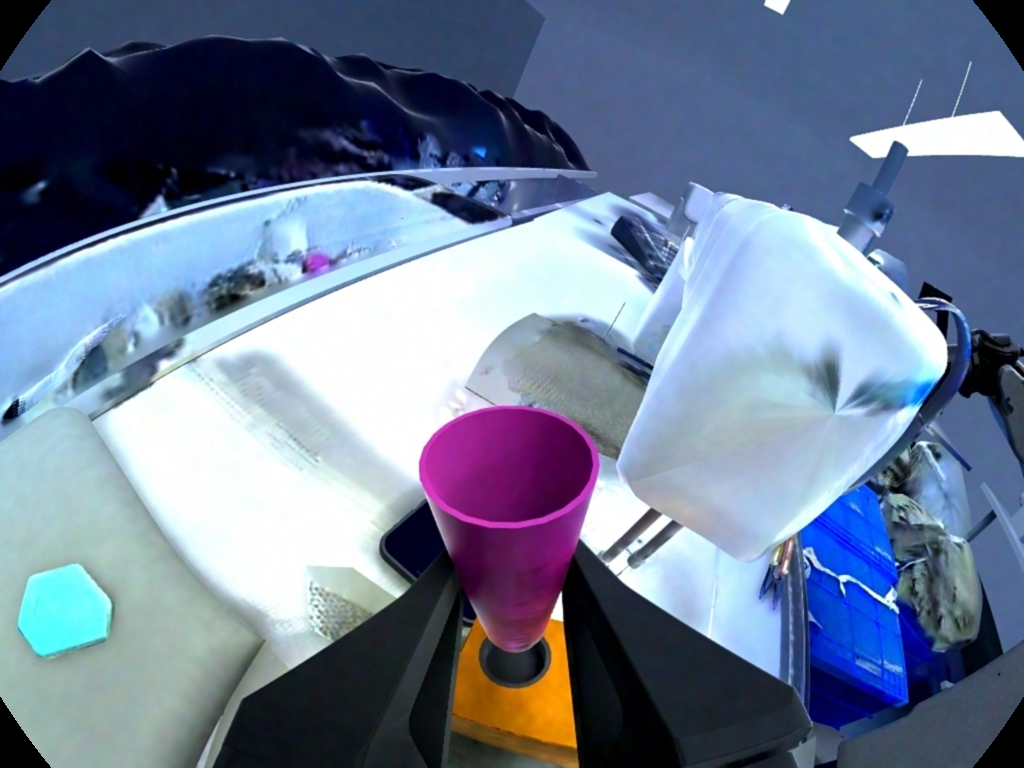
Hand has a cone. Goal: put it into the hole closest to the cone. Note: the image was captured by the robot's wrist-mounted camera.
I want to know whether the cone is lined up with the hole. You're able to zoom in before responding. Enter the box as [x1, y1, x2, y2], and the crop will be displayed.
[360, 440, 650, 730]
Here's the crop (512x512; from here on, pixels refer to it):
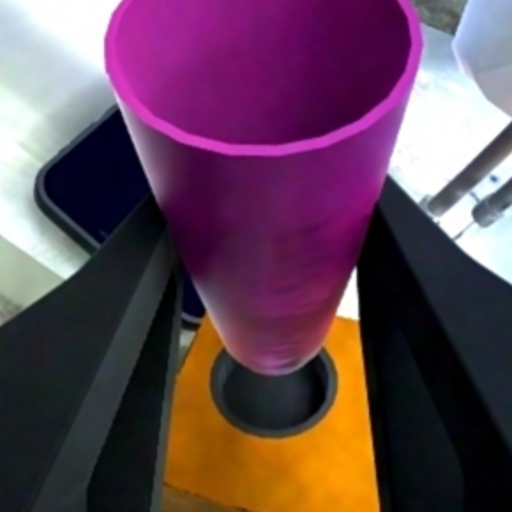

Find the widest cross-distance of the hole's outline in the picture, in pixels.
111 px

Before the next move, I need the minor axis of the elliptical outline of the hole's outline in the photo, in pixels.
96 px

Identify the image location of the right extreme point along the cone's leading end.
(319, 338)

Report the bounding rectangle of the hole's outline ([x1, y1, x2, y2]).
[218, 333, 328, 430]

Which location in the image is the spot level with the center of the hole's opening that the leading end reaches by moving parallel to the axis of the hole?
(272, 382)

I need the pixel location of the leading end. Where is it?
(274, 337)

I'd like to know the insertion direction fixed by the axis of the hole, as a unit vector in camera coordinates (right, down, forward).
[0.00, 0.85, 0.53]

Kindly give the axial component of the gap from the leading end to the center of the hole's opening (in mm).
27.7 mm

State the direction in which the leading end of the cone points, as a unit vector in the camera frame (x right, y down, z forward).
[0.02, 0.85, 0.53]

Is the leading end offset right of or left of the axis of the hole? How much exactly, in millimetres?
Left, 0.2 mm

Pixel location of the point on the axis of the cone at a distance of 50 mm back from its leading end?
(270, 203)

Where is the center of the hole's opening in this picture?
(273, 380)

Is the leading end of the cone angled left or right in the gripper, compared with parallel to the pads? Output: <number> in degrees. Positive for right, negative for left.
1

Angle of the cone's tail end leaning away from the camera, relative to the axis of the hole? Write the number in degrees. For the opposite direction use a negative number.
0

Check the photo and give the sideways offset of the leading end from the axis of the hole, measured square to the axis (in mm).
0.5 mm
